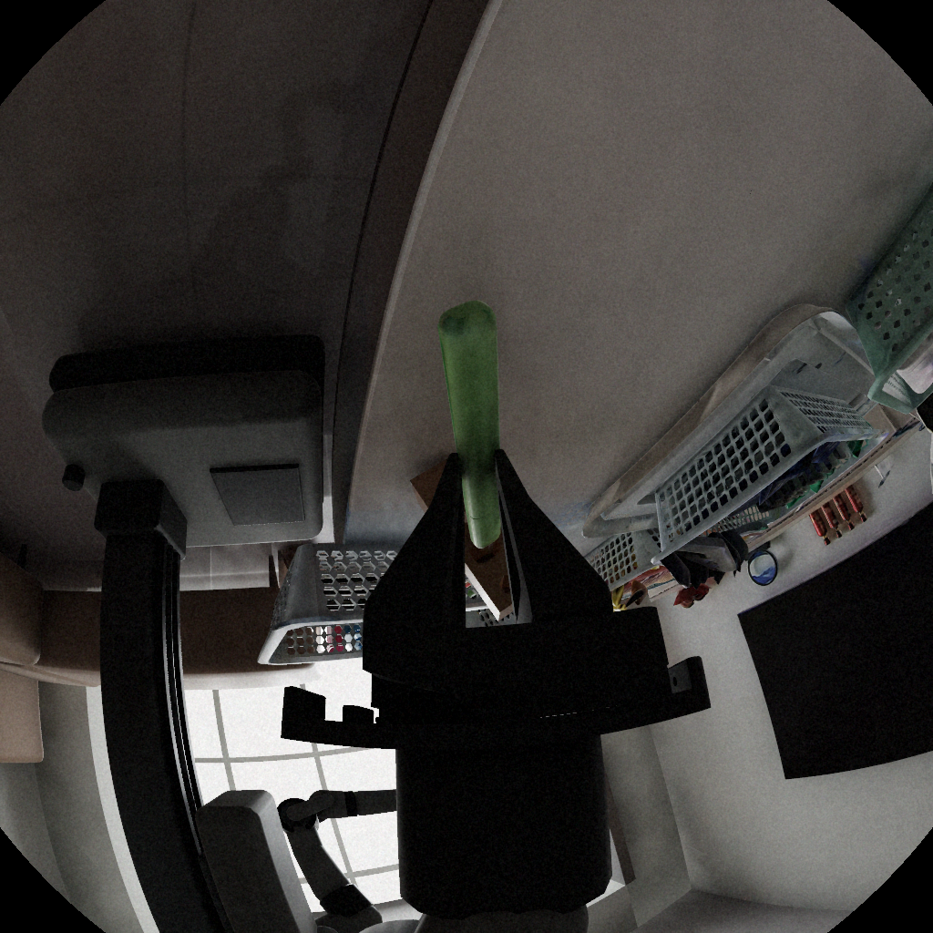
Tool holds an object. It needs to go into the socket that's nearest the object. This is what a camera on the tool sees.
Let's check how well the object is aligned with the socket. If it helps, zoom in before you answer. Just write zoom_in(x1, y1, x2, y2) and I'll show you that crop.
zoom_in(440, 470, 550, 580)
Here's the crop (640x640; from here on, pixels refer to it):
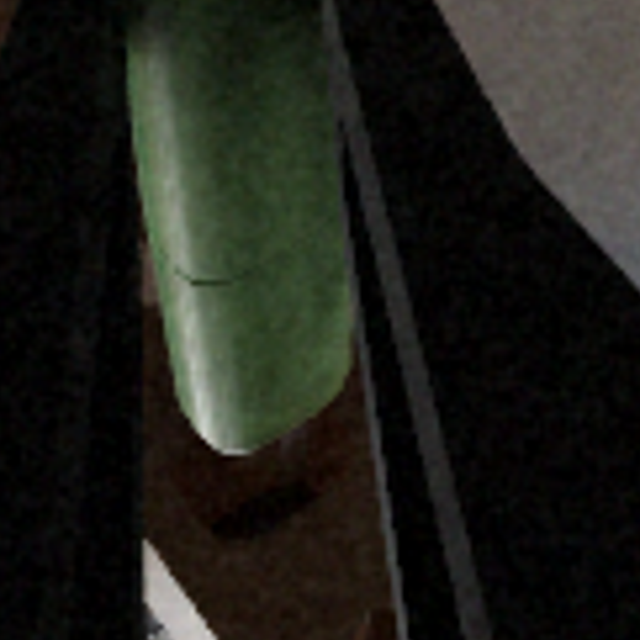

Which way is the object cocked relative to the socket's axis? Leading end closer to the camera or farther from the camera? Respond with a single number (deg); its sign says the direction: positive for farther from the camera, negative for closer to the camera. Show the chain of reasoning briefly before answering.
Leading end at (265, 399)
50 mm back along its center line: (243, 122)
If it were straight, that would be at (261, 174)
The difference has a component of 54.3 px farther from the camera
At about 11.96 px/mm, that's 54.3 / 11.96 = 4.5 mm
Its back end leans asin(4.5 / 50) = 5° that way, so its leading end points closer to the camera
=> -5

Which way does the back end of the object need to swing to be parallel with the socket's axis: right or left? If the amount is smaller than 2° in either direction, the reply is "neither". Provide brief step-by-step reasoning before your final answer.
Leading end at (265, 399)
50 mm back along its center line: (243, 122)
If it were straight, that would be at (261, 174)
The difference has a component of 17.3 px left
At about 13.28 px/mm, that's 17.3 / 13.28 = 1.3 mm
Its back end leans asin(1.3 / 50) = 1° that way, so its leading end points right
=> neither
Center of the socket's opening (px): (265, 463)
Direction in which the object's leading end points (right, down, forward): [0.07, 0.57, 0.82]
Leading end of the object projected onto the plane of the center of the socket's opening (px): (266, 463)
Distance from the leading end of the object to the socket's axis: 0.2 mm
